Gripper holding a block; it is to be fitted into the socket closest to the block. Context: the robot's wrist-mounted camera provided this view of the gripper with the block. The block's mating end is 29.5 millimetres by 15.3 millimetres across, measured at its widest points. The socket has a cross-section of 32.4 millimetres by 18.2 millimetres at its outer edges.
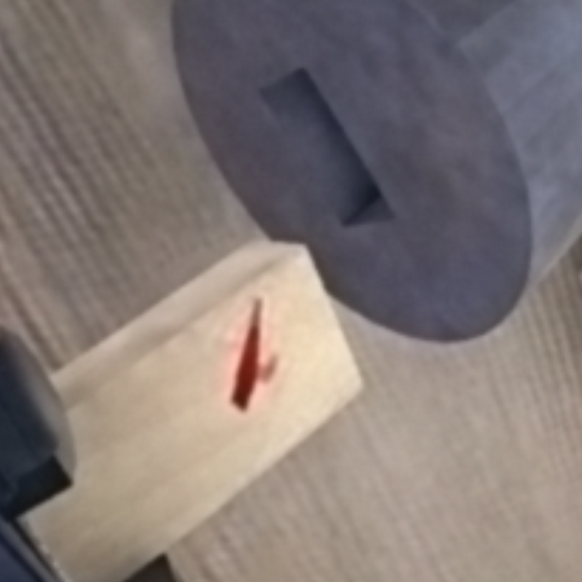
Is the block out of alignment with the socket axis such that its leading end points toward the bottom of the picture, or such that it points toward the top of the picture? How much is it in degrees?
down, 2°

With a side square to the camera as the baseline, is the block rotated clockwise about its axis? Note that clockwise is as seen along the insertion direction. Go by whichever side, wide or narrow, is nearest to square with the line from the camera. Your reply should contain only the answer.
yes

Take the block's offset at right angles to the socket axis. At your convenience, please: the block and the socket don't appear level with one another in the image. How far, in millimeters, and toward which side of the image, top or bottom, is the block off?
Toward the bottom, 21 mm

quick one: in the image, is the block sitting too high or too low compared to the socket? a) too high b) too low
b

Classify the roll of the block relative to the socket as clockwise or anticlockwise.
clockwise

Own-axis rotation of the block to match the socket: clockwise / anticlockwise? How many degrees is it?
anticlockwise, 10°

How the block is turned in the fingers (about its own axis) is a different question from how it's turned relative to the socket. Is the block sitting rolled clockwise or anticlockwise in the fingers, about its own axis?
clockwise

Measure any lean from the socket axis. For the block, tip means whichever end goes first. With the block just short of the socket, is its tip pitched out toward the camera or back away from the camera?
Back away from the camera

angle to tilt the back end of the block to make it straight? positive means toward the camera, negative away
-4°
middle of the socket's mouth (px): [325, 151]
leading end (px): [310, 312]
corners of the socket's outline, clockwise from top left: [257, 90], [303, 66], [396, 218], [343, 227]
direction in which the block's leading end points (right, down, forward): [0.77, -0.51, 0.38]
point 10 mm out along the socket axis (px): [288, 179]
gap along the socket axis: 24 mm
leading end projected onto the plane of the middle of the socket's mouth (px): [398, 236]
